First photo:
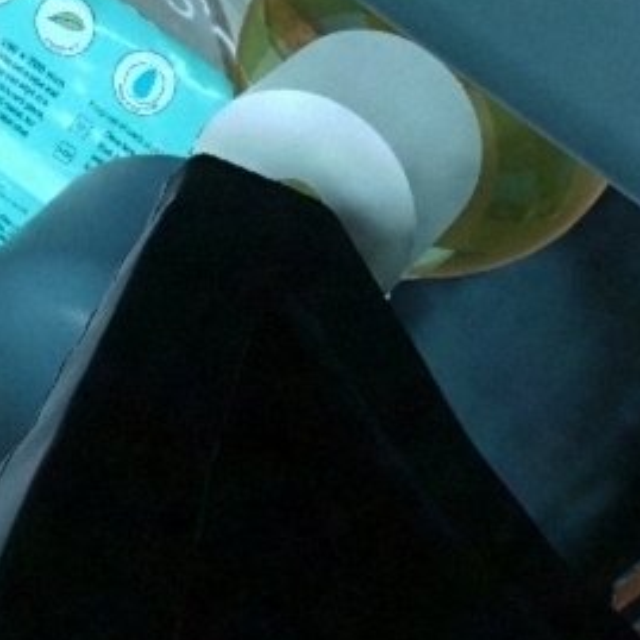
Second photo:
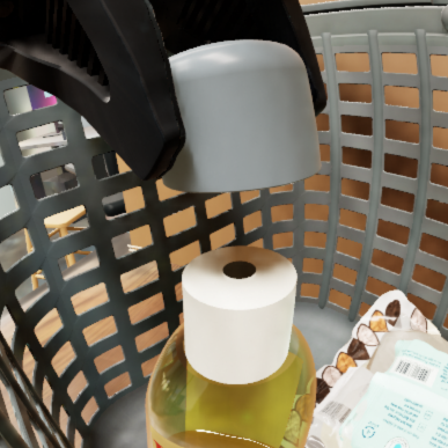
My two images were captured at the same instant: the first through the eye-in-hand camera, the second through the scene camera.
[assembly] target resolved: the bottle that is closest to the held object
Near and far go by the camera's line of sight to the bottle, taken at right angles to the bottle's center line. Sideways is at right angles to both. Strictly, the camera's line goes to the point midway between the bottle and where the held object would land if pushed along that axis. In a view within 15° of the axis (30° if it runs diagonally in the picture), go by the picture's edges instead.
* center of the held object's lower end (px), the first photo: (186, 312)
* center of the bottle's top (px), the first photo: (292, 212)
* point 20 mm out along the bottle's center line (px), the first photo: (209, 289)
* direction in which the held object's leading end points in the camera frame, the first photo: [0.42, -0.46, 0.78]
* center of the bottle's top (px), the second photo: (239, 269)
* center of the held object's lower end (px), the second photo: (241, 170)
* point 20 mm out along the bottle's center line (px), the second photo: (237, 185)
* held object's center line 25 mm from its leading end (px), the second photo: (218, 51)
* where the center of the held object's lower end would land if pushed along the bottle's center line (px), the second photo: (244, 266)
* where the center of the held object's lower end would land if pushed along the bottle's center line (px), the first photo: (284, 221)
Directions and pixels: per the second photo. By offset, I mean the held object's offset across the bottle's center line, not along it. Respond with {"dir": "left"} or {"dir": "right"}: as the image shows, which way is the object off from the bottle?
{"dir": "right"}
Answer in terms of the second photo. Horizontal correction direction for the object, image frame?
left
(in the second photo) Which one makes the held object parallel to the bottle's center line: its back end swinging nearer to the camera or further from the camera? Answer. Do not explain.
nearer
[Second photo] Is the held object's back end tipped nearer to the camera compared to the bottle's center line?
no
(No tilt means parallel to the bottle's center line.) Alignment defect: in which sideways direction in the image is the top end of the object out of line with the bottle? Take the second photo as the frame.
Left
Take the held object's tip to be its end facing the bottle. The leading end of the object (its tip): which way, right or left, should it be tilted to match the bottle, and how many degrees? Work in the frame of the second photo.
Left, 3°
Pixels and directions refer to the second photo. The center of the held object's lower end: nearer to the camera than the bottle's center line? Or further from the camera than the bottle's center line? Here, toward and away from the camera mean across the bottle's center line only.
further
